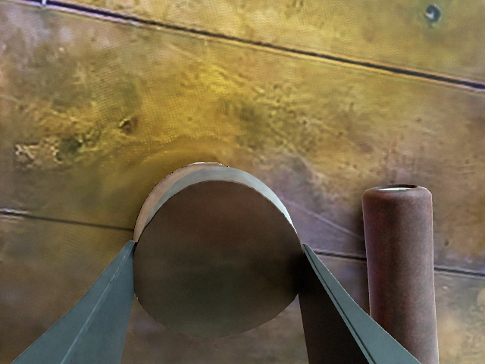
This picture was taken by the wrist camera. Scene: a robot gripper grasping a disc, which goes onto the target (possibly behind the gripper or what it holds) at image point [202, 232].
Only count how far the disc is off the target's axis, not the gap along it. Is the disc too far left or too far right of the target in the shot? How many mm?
Right, 7.0 mm

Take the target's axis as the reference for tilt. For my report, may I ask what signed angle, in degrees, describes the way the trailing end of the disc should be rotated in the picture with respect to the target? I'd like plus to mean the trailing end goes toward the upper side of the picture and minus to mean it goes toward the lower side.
+14°

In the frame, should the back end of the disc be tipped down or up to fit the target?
up

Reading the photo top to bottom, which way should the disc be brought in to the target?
Toward the bottom
